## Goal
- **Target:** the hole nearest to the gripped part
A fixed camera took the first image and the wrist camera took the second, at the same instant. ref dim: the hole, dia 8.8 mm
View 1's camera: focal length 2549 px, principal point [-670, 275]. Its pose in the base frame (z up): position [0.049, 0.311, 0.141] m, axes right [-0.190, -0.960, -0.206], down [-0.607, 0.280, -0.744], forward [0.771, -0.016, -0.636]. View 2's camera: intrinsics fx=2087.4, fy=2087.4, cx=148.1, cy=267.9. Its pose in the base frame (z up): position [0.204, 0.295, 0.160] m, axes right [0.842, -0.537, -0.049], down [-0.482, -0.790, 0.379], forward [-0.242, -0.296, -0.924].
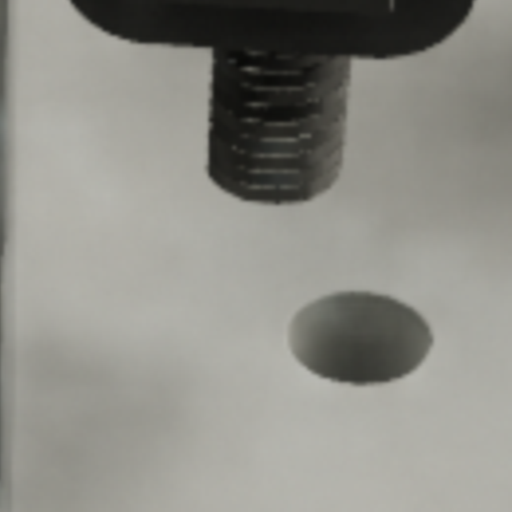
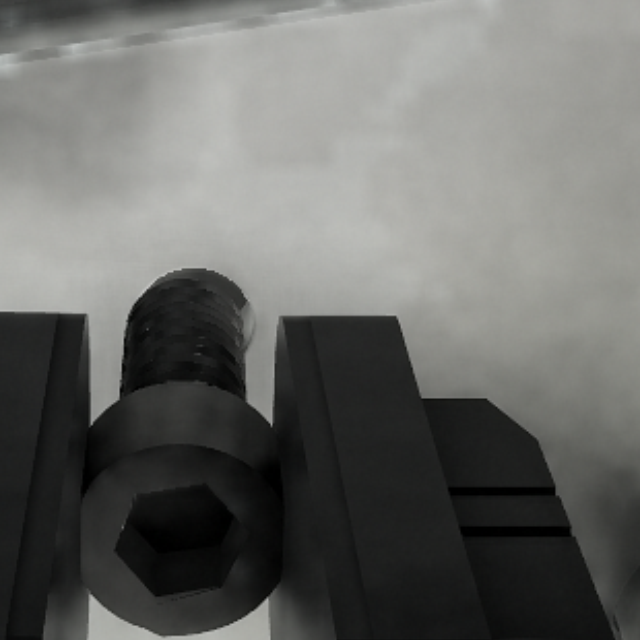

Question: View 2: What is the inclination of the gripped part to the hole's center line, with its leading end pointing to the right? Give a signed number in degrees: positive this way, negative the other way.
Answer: -1.5
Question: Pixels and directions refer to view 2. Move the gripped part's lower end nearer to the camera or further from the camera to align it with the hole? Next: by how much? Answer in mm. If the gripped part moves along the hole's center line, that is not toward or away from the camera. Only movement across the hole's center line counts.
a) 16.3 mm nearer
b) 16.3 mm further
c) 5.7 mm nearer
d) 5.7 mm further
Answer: d
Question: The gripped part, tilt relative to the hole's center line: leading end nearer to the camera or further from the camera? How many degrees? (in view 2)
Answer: nearer, 0.9 degrees
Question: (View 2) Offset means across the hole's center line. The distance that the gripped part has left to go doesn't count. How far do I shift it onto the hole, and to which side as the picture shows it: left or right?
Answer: 0.7 mm to the right
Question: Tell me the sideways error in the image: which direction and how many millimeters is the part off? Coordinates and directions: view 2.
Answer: Left, 0.7 mm
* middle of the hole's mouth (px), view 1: [358, 336]
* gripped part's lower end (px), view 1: [273, 170]
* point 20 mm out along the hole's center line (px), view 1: [374, 103]
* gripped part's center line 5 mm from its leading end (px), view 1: [277, 109]
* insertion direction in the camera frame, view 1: [0.21, 0.74, 0.64]
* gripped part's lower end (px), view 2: [184, 331]
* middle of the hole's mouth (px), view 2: [194, 323]
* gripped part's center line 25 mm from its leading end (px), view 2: [180, 513]
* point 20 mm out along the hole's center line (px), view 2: [185, 443]
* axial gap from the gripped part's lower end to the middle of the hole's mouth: 14.2 mm
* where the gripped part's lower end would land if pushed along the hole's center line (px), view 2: [190, 254]
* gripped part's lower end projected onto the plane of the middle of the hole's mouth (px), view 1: [267, 331]
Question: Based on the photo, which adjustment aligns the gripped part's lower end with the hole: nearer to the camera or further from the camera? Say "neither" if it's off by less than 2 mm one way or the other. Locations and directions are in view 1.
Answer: neither
